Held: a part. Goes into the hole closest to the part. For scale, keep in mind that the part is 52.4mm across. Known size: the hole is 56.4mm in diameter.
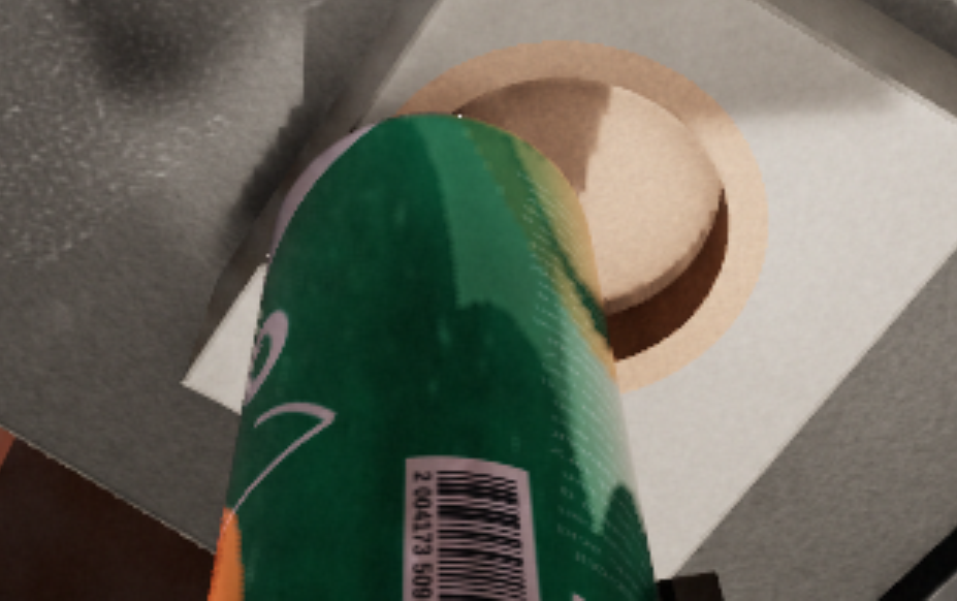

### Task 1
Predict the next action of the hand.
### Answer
Tilt the part's tail end 4° left, pivoting on its leading end. Move the part 2.16 cm right. Then slide it straight in.
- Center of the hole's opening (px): [560, 229]
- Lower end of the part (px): [431, 235]
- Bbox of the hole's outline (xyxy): [393, 77, 728, 369]
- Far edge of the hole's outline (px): [549, 369]
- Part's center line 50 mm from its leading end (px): [432, 414]
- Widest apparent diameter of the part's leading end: 280 px
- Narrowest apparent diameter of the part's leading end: 245 px
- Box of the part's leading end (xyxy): [291, 108, 570, 354]
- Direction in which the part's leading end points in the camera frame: [-0.03, -0.35, 0.93]
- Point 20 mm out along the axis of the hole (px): [561, 294]
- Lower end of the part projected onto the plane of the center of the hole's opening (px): [432, 226]
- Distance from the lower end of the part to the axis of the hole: 2.16 cm
